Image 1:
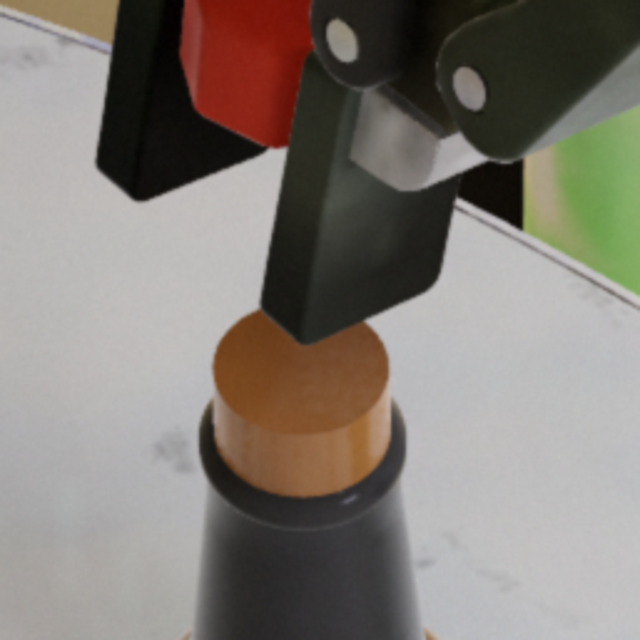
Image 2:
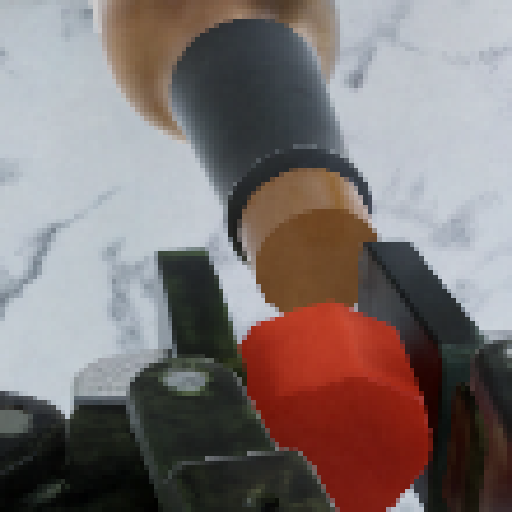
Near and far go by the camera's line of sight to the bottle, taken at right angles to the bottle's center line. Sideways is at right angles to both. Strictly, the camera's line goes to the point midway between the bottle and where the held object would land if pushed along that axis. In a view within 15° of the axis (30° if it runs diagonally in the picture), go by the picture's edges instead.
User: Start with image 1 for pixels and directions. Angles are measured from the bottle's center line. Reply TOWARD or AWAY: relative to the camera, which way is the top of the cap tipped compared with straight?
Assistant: AWAY

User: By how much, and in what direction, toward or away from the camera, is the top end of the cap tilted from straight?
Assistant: 3° away from the camera

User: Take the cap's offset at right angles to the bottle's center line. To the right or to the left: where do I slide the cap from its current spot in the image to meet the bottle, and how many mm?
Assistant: To the right, 0.8 mm

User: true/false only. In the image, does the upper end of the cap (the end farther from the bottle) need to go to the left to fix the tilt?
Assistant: true

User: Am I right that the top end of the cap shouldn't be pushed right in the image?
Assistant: Yes

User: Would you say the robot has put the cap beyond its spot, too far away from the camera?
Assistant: Yes

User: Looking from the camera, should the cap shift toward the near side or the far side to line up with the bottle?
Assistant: Near side
